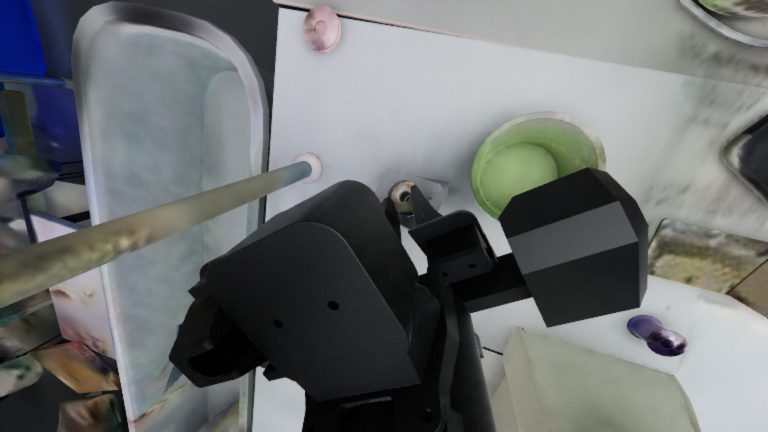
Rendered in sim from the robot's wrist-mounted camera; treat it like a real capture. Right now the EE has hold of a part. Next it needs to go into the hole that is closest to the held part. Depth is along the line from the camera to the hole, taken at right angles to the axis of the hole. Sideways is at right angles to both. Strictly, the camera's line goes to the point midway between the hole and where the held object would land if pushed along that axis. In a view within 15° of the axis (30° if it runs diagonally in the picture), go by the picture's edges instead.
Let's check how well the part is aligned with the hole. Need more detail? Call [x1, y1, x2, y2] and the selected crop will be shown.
[370, 150, 470, 250]
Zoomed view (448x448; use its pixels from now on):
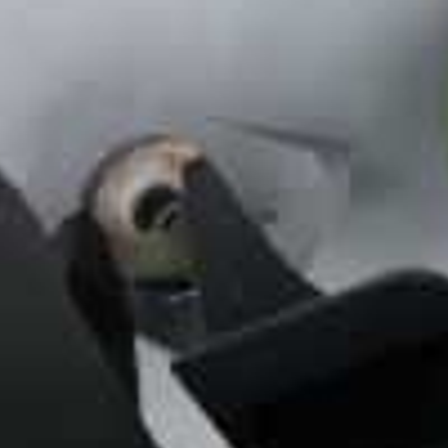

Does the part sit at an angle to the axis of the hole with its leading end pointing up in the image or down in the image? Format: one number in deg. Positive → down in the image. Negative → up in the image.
-3.8

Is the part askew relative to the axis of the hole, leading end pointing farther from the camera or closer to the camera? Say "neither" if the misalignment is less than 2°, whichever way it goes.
Farther

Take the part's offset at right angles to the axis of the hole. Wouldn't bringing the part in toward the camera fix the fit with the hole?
No

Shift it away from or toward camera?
Away
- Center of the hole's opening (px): (137, 197)
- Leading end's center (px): (181, 232)
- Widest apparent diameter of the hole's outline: 140 px
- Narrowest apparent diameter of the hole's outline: 106 px
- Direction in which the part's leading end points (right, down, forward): [0.52, 0.24, 0.82]
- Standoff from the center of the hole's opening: 3 mm
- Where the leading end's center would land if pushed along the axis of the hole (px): (190, 240)
